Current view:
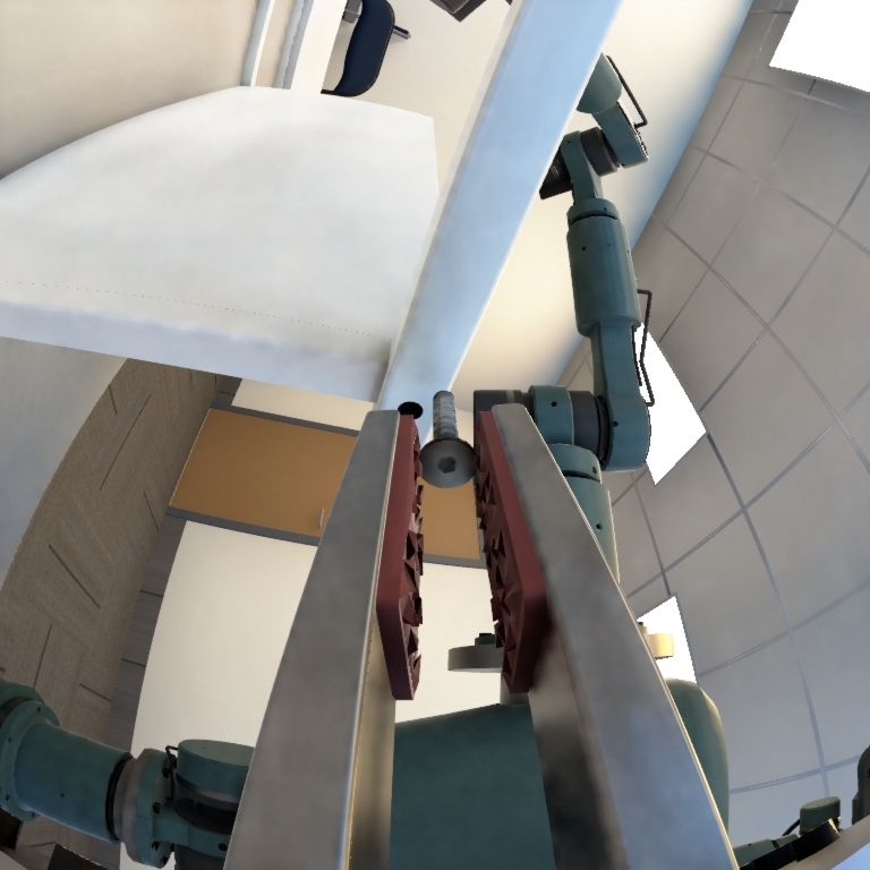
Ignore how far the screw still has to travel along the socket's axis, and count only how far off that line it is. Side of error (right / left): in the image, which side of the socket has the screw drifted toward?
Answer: Right
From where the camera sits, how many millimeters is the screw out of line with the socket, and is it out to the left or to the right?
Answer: 7.8 mm, to the right
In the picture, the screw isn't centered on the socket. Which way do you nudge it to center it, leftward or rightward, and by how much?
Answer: Leftward, 7.8 mm
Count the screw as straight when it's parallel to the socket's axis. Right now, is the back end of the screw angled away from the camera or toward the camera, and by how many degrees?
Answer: Toward the camera, 17.9 degrees
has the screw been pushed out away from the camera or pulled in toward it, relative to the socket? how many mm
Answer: pulled in toward the camera, 10.9 mm
